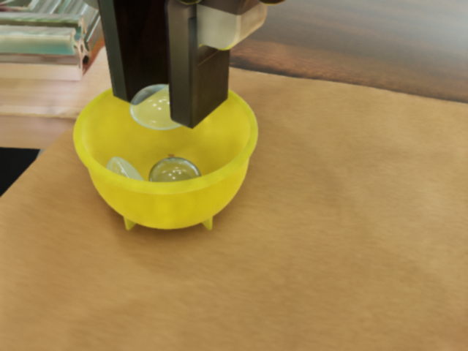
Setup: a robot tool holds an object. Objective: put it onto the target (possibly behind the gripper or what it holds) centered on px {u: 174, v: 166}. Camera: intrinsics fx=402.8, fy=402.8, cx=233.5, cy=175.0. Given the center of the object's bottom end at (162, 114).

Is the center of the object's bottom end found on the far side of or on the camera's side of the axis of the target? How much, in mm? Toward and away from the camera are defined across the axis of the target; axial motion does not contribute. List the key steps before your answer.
Bottom at (162, 114), target at (174, 166)
Gap along the axis ≈ 25.6 mm
Pushed straight on, it lands at (167, 170)
Its miss has a component of 3.7 px towards the camera
Scale that way ≈ 1.87 px/mm
Offset = 3.7 / 1.87 = 2.0 mm
Answer: camera's side, 2.0 mm

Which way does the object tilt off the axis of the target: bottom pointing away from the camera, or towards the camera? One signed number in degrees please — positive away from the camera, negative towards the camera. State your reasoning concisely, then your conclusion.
If it were straight, the object would be seen about 54° from end-on
It's seen about 54° from end-on
Its tail end leans 54 - 54 = 0°
Answer: 0
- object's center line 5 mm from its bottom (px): (161, 101)
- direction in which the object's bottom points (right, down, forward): [-0.06, 0.71, 0.70]
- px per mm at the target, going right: 2.7
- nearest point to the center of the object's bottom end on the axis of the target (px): (170, 110)
